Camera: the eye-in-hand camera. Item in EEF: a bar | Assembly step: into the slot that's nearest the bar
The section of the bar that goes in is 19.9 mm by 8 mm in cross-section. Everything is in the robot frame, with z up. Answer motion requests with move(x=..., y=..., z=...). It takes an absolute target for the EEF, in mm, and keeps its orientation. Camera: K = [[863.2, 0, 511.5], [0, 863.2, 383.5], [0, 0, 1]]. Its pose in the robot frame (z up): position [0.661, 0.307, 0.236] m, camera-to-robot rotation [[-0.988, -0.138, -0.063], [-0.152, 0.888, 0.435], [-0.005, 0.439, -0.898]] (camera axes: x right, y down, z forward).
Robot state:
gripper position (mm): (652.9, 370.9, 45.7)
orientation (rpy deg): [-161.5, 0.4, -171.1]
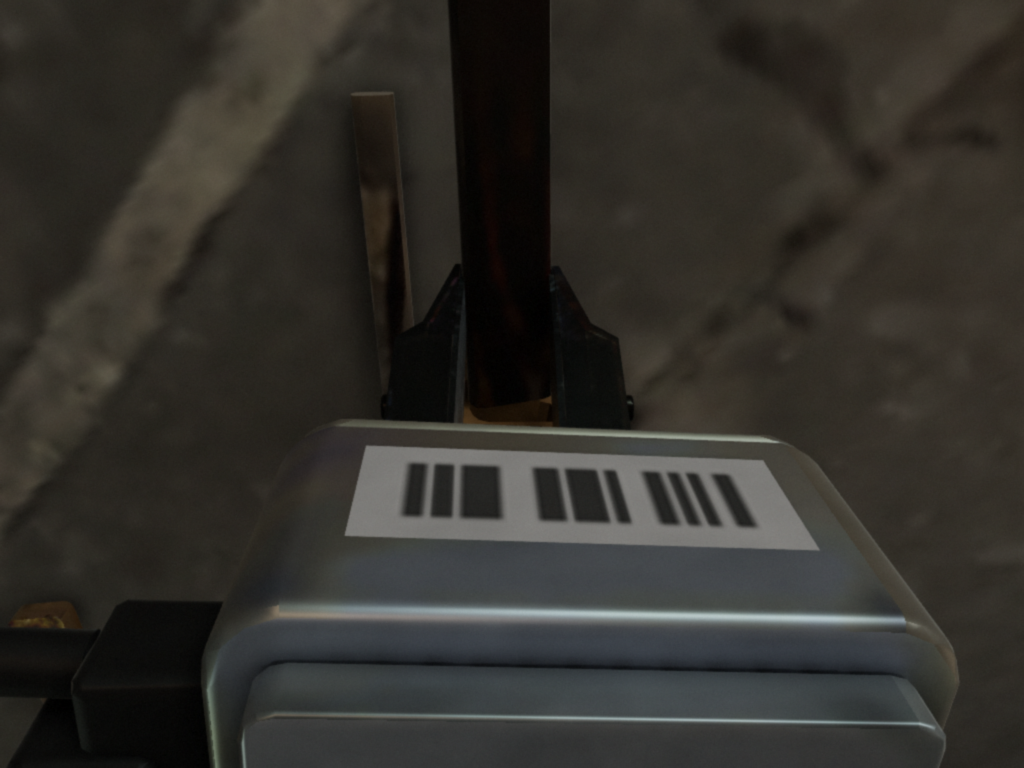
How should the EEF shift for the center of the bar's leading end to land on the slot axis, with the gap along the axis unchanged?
move(x=651.2, y=370.9, z=48.0)
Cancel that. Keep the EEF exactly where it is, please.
move(x=652.9, y=370.9, z=45.7)
